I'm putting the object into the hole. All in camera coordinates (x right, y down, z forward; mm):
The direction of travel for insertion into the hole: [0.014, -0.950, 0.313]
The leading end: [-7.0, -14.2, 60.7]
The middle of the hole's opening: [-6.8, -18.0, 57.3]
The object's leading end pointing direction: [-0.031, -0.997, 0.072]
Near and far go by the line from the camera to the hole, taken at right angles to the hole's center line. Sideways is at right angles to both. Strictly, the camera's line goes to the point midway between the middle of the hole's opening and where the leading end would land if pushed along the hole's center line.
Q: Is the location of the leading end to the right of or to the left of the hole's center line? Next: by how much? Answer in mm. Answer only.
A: 0 mm

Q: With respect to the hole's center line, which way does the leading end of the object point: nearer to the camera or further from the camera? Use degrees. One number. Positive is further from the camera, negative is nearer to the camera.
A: -14

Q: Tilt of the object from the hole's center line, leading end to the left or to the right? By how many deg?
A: 4 degrees left

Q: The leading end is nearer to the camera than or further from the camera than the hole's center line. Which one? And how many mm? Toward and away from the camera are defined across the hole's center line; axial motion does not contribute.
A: 4 mm further
